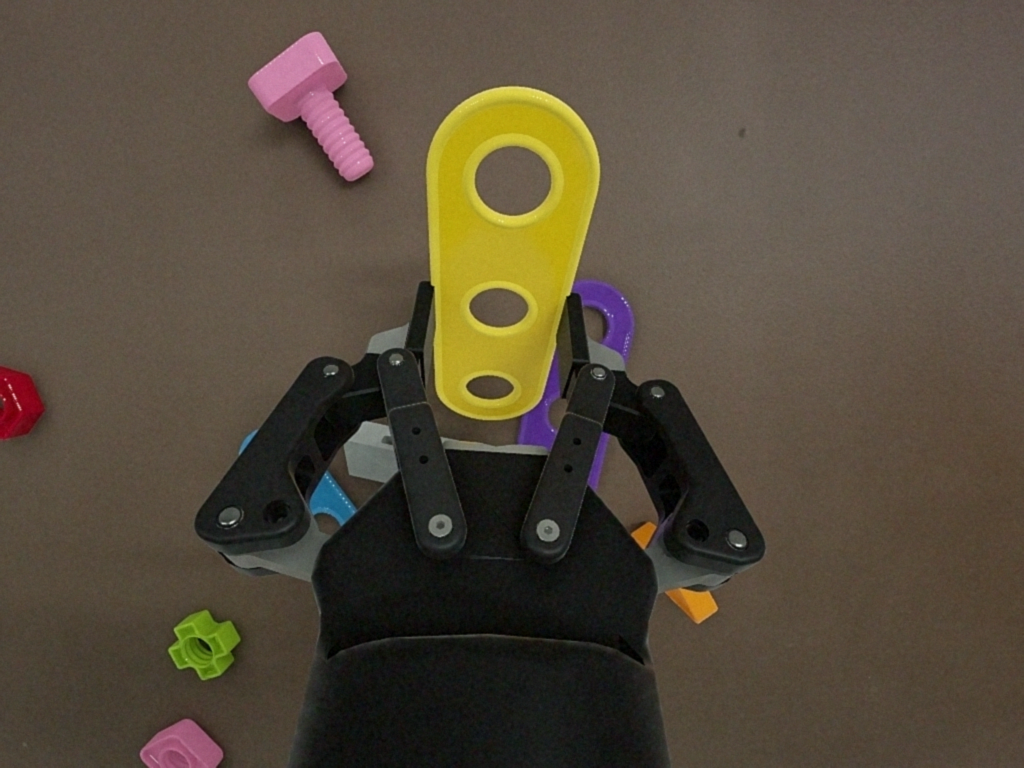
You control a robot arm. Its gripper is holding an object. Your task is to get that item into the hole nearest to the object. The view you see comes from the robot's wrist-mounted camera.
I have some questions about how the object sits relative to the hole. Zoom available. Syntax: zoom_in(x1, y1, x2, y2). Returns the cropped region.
zoom_in(240, 0, 770, 530)
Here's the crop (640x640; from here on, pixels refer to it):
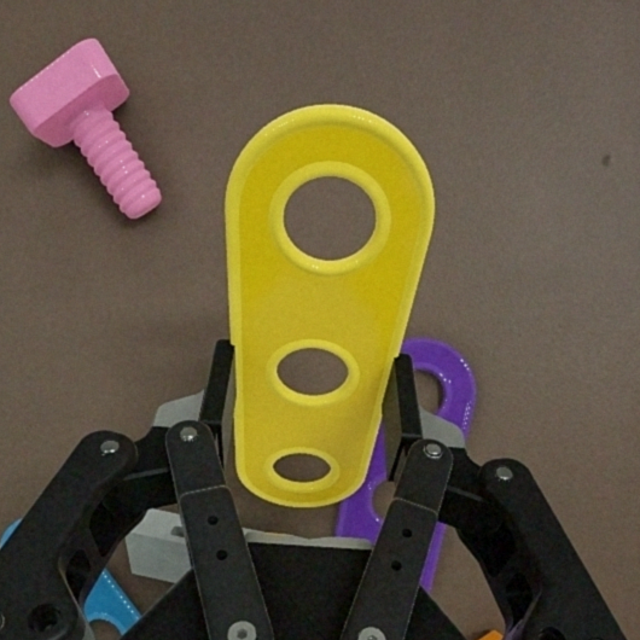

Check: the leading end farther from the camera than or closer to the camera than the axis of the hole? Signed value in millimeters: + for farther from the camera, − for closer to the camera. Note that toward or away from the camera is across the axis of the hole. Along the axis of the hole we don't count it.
-3.1

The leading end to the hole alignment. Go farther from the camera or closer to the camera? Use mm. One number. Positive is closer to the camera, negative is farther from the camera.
-3.1

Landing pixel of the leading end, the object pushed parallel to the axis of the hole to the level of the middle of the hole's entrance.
(293, 547)

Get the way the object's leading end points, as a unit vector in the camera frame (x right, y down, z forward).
[-0.10, 0.60, 0.79]

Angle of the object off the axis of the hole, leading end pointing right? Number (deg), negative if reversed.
+1

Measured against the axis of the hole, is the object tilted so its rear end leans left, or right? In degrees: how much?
Left, 1°

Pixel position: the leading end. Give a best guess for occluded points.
(297, 504)

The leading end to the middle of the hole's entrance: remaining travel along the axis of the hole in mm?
28.1 mm

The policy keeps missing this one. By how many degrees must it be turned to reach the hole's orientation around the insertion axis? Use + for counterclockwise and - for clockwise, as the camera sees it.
-12°

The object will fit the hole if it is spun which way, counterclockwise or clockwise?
clockwise

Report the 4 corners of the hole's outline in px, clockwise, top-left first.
(174, 525), (282, 548), (279, 558), (168, 534)

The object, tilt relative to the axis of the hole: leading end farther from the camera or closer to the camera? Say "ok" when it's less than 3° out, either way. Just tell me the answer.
Farther

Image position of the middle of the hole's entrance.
(225, 541)

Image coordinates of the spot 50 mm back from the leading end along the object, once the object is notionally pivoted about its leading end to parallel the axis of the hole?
(306, 408)
